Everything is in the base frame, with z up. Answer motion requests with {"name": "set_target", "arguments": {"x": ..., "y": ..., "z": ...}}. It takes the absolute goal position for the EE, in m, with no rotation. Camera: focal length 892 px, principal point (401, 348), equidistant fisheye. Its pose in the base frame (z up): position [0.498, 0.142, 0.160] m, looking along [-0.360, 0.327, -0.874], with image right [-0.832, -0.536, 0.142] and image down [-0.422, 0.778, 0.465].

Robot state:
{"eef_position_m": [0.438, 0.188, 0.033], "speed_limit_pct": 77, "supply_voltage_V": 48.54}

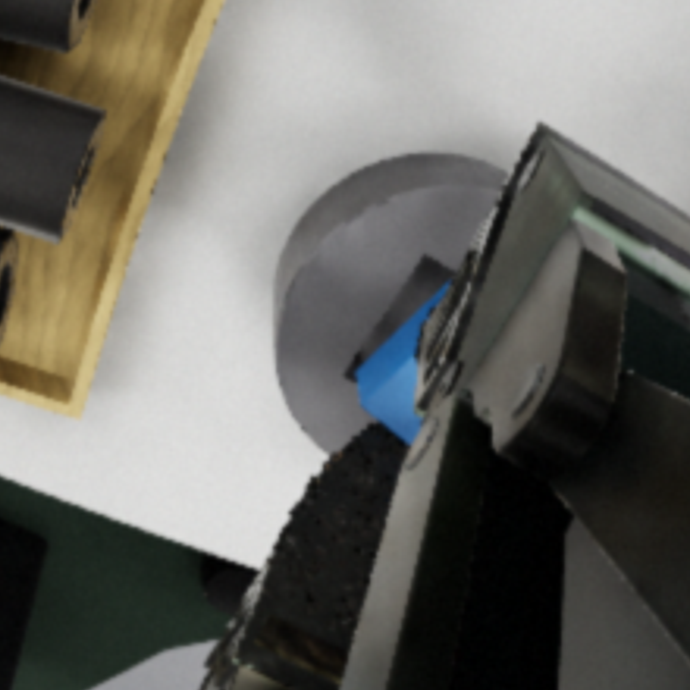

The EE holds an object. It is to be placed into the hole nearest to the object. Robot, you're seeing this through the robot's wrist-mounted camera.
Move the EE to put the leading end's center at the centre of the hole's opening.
{"name": "set_target", "arguments": {"x": 0.437, "y": 0.189, "z": 0.024}}
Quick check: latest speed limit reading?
77%
